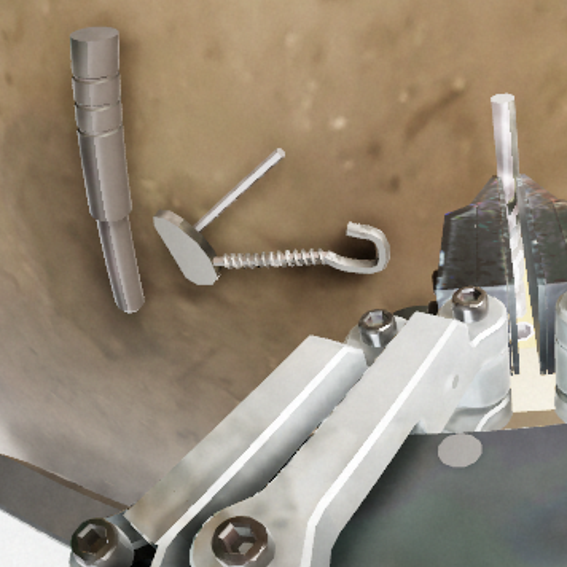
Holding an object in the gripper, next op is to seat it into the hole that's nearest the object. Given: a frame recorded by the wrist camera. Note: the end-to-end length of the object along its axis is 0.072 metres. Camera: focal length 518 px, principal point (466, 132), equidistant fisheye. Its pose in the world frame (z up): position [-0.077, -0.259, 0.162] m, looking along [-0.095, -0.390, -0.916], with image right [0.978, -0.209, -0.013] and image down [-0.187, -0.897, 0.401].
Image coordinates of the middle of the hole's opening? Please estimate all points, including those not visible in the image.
(521, 331)
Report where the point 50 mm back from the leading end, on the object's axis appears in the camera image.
(508, 176)
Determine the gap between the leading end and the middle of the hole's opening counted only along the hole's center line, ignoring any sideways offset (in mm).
11 mm
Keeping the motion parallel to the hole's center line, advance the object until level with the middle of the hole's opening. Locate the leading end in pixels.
(522, 335)
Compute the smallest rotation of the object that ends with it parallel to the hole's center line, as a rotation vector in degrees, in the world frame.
[-3, 0, 6]
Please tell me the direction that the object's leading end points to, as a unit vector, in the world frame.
[-0.11, -0.99, -0.05]
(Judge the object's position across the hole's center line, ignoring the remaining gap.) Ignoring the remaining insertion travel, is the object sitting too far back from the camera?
No.
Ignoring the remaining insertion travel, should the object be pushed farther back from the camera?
Yes.
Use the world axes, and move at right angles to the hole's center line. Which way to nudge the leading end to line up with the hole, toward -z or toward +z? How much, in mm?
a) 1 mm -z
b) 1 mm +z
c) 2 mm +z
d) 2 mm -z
d
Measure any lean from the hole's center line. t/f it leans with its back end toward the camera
true
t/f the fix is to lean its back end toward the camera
false
